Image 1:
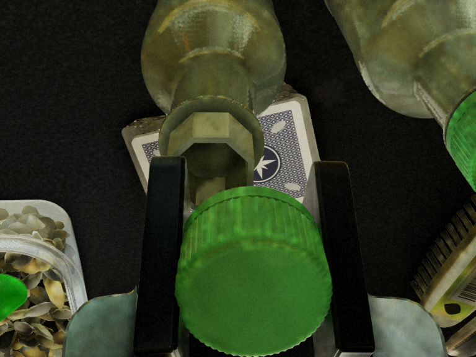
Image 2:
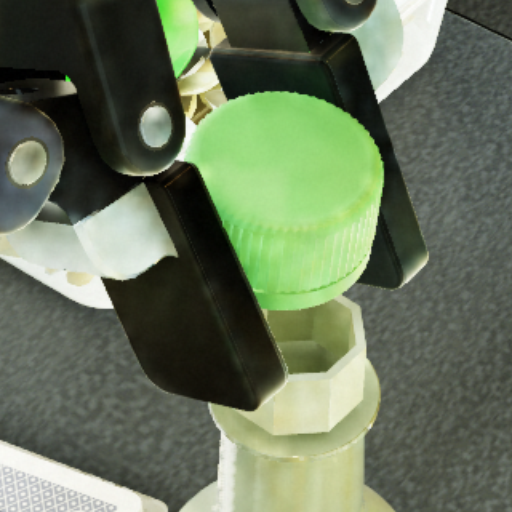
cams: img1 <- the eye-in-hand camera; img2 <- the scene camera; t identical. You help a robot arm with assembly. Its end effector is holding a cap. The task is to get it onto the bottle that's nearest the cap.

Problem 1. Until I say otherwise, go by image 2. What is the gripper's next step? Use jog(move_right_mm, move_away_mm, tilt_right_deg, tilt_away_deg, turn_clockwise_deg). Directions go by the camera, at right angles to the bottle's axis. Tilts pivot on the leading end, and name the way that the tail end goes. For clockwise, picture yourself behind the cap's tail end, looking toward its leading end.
jog(3.4, 7.4, -4, 3, 0)
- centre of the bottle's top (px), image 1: (209, 175)
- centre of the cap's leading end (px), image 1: (249, 246)
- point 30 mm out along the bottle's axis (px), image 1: (207, 264)
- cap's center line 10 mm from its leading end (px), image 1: (252, 280)
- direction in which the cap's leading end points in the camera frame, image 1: [-0.03, -0.47, 0.88]
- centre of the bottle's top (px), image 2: (296, 329)
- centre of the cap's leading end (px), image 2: (275, 236)
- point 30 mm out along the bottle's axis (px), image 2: (302, 183)
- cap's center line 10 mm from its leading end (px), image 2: (281, 186)
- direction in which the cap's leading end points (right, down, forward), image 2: [-0.17, 0.63, 0.75]
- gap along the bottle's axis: 27.1 mm
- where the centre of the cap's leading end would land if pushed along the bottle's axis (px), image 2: (272, 366)
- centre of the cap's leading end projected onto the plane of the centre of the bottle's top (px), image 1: (245, 168)
